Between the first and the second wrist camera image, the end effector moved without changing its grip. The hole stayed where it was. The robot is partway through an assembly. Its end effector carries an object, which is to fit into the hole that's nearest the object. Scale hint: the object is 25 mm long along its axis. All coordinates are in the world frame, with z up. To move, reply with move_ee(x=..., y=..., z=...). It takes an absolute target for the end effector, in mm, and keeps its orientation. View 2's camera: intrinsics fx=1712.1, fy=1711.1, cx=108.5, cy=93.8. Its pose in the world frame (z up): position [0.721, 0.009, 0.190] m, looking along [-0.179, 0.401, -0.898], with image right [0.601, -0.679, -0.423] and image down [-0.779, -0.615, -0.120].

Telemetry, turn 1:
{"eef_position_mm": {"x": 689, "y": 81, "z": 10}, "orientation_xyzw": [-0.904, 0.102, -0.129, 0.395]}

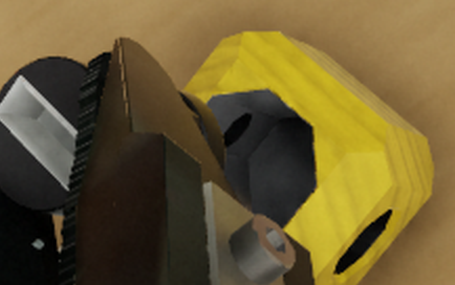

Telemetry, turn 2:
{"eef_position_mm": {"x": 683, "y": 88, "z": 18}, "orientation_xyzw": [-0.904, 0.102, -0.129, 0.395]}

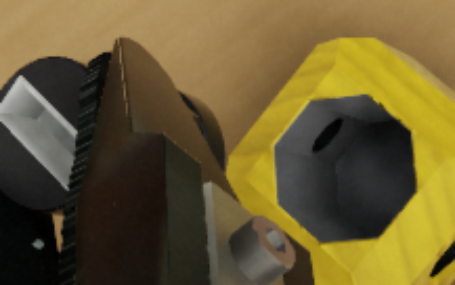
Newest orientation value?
[-0.904, 0.102, -0.129, 0.395]
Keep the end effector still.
move_ee(x=683, y=88, z=18)
